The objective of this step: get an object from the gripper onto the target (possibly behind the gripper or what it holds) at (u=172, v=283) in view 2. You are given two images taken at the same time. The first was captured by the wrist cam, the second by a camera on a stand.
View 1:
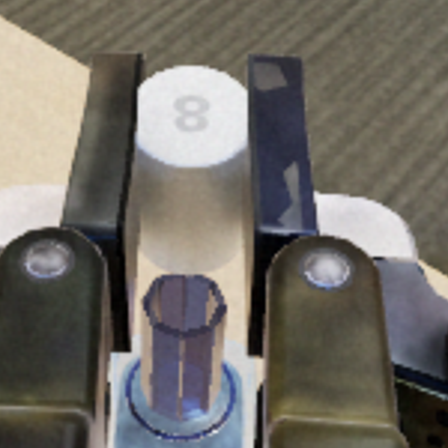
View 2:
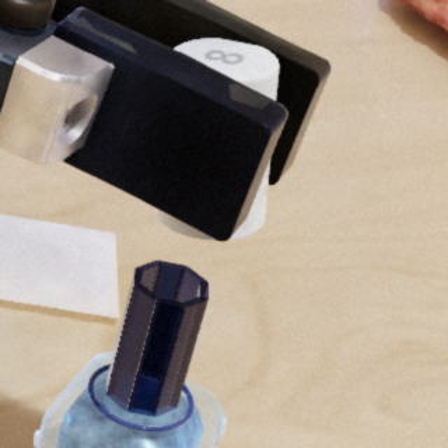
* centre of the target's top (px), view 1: (183, 303)
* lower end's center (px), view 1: (189, 223)
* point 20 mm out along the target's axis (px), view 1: (187, 219)
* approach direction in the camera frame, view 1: [0.00, 0.76, 0.65]
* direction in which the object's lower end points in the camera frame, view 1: [0.02, 0.64, 0.77]
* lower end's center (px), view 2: (209, 215)
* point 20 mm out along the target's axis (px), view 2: (199, 183)
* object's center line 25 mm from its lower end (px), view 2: (222, 72)
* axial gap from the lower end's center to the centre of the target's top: 15 mm
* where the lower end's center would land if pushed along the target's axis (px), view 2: (188, 291)
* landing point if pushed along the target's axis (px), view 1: (186, 286)
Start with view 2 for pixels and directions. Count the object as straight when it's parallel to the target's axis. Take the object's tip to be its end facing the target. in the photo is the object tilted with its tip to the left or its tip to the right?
right
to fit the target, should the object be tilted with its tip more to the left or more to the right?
left
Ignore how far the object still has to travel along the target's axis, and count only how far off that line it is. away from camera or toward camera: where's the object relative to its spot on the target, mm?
toward camera, 1 mm
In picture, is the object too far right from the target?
Yes
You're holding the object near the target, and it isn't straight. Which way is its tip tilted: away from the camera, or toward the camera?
toward
